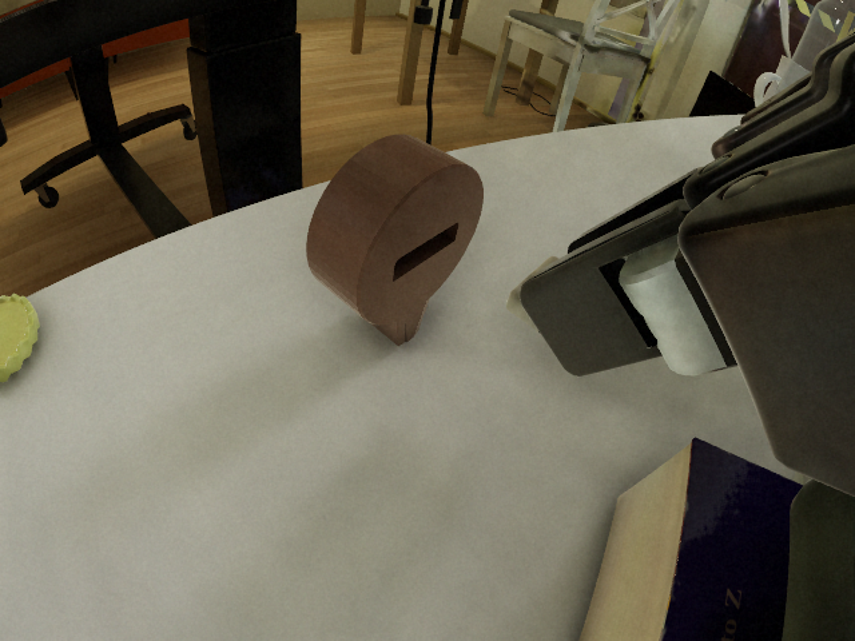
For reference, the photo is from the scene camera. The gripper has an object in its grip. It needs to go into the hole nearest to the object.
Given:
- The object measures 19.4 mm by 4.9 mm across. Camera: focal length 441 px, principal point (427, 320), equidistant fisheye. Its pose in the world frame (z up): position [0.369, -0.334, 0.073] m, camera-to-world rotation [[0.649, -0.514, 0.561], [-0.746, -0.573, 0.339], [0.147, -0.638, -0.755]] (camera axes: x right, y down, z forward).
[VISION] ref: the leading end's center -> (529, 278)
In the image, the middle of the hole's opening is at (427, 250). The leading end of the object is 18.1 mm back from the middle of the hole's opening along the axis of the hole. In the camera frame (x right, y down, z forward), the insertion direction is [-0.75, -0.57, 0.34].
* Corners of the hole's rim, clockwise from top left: (395, 261), (459, 221), (454, 240), (392, 282)
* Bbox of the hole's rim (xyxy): [392, 221, 459, 282]
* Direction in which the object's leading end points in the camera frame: [-0.74, -0.57, 0.36]
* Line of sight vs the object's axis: 77°
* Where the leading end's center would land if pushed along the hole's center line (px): (465, 236)

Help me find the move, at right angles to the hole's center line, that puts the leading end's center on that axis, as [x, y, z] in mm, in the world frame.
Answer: [-14.6, 0.0, 3.7]

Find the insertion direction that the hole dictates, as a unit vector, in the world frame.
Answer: [0.00, 1.00, 0.00]

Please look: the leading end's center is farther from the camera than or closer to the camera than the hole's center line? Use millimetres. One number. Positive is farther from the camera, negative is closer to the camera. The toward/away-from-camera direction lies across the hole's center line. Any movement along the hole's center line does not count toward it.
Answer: 13.2

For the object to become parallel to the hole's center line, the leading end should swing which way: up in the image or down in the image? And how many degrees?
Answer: 0°

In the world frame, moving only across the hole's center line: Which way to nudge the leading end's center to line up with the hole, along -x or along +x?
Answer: -x

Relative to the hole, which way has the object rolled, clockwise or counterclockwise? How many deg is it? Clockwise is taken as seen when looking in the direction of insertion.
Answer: 1° counterclockwise

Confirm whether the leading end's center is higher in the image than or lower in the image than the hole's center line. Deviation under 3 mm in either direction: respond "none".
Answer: Higher

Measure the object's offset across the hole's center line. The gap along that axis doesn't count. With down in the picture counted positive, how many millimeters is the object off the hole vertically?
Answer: -7.2 mm

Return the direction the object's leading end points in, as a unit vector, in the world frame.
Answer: [0.01, 1.00, -0.01]
